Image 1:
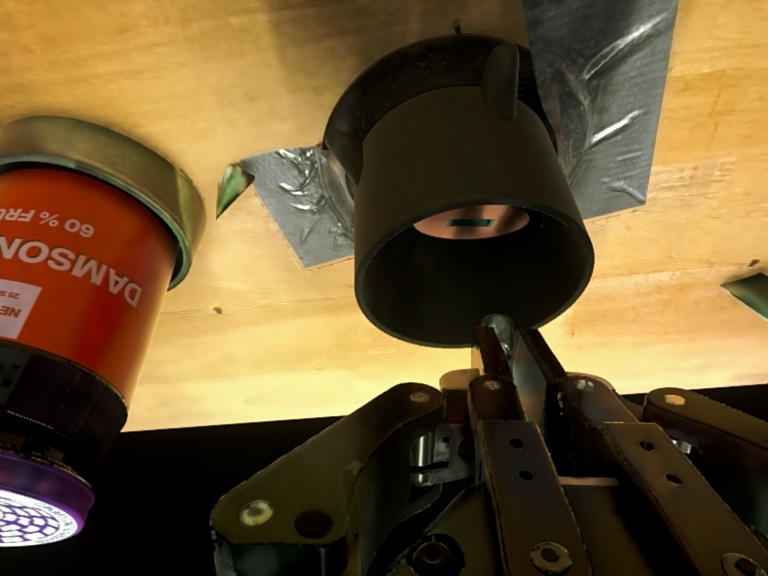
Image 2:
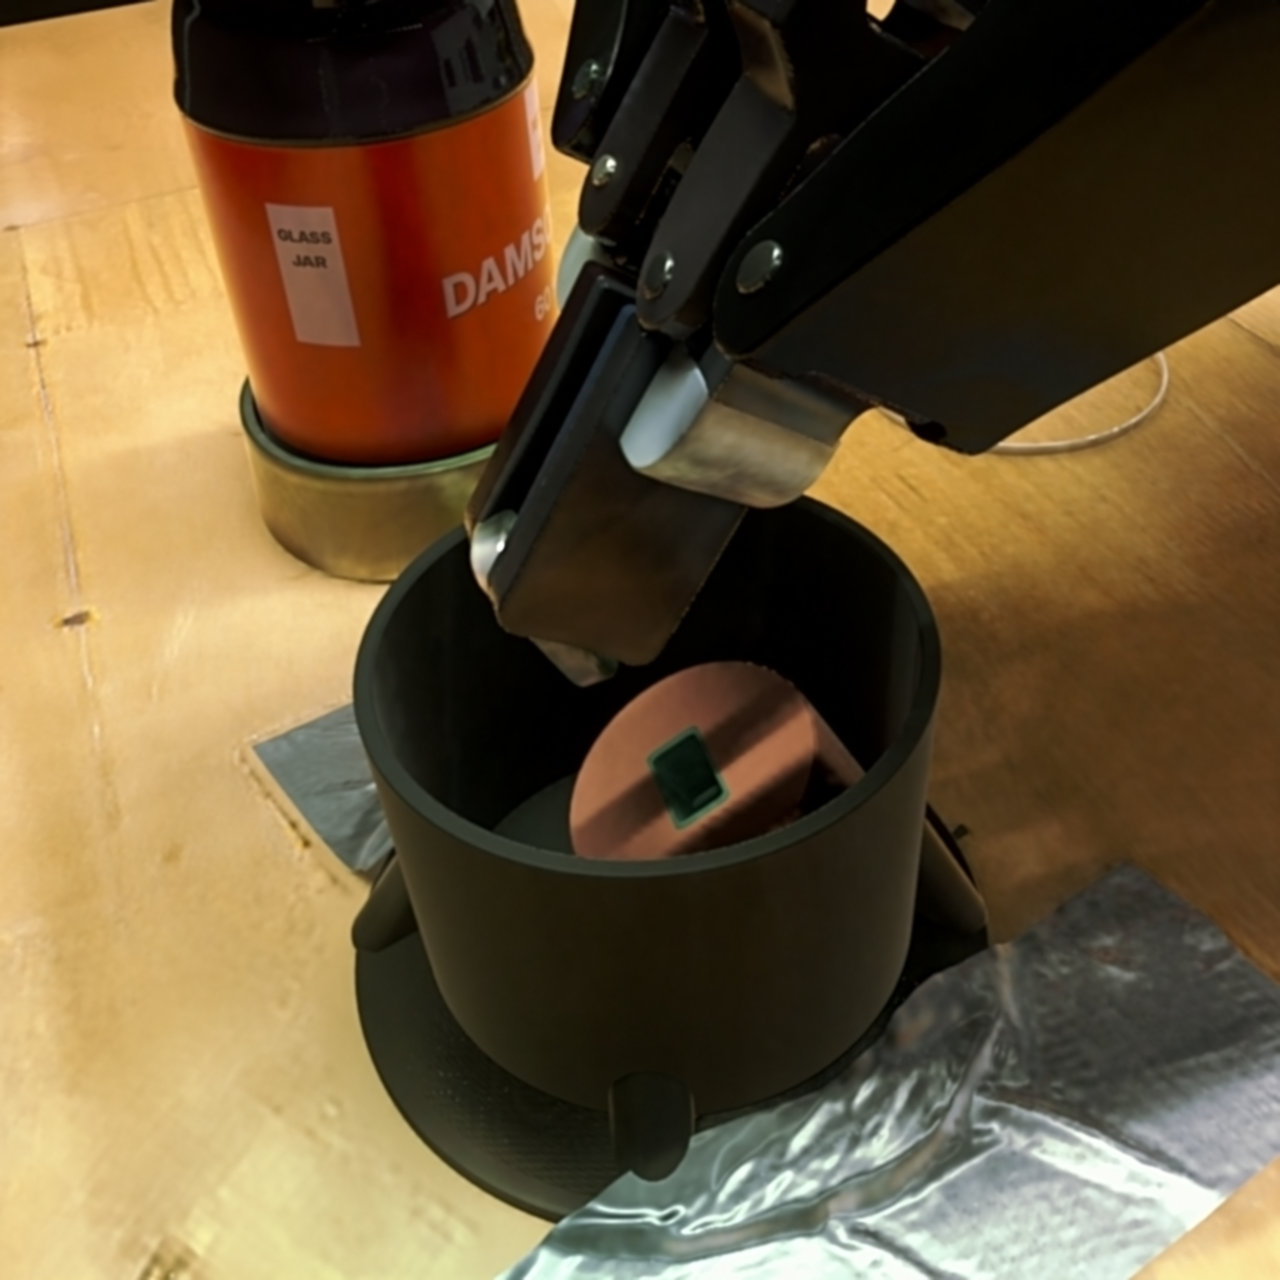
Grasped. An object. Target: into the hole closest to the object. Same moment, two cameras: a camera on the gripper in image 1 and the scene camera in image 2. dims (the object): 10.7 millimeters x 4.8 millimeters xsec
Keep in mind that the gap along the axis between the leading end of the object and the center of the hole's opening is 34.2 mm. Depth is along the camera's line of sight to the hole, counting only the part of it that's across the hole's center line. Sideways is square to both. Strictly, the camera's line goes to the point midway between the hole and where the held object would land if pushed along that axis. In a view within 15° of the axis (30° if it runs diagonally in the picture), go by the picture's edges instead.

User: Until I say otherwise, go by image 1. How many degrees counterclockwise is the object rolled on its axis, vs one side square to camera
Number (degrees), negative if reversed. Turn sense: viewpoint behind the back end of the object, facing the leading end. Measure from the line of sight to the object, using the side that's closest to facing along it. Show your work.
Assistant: Across its leading end, its midline runs from [485, 313] to [508, 315]
Square to the camera, that would run from [483, 315] to [510, 314]
So it's rolled about 34° clockwise
Final answer: -34
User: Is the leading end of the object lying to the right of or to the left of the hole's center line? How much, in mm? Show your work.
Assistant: Leading end at [497, 314], hole at [470, 222]
Gap along the axis ≈ 34.2 mm
Pushed straight in, it lands at [493, 218]
Its miss has a component of 23.5 px right
Scale that way ≈ 2.85 px/mm
Offset = 23.5 / 2.85 = 8.2 mm
Final answer: right, 8.2 mm
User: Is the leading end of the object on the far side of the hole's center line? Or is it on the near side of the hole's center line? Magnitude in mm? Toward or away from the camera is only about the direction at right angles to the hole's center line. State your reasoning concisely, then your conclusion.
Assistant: Image 1: leading end at [497, 314], hole at [470, 222]
Image 2: leading end at [604, 660], hole at [686, 776]
Let g be the gap along the axis, d the offset away from image 1's camera, and s the offset to the right in image 1
s ≈ 8.3 mm
In image 1 it looks 31.5 mm out along the axis: 0.95 g + 0.31 d - 0.01 s = 31.5
In image 2 it looks 2.7 mm across the axis (right is positive): -1.0 d - 0.06 s = 2.7
Solving: g = 34.3 mm, d = -3.2 mm
Final answer: near side, 3.2 mm
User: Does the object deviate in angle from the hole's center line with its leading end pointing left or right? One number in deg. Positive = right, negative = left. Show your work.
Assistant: Leading end at [497, 314]
10 mm back along its center line: [497, 344]
If it were straight, that would be at [498, 344]
The difference has a component of 0.2 px left
At about 3.04 px/mm, that's 0.2 / 3.04 = 0.1 mm
Its back end leans asin(0.1 / 10) = 1° that way, so its leading end points right
Final answer: 1
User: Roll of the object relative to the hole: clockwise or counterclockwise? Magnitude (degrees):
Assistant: clockwise, 22°
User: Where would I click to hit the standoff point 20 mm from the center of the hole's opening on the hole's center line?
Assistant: [471, 276]
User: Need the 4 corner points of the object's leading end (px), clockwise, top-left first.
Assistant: [481, 314], [489, 313], [512, 314], [504, 316]
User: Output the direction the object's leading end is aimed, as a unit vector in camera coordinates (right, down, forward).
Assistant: [0.02, -0.98, 0.20]
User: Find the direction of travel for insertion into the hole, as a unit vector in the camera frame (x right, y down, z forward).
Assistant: [0.01, -0.98, 0.19]
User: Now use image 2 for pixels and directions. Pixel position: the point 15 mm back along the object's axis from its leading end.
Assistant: [539, 590]
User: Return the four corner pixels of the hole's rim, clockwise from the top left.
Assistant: [650, 760], [694, 730], [724, 793], [679, 824]
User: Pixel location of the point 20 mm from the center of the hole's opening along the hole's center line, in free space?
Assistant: [616, 703]
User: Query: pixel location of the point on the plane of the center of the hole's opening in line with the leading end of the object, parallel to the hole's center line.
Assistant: [729, 794]
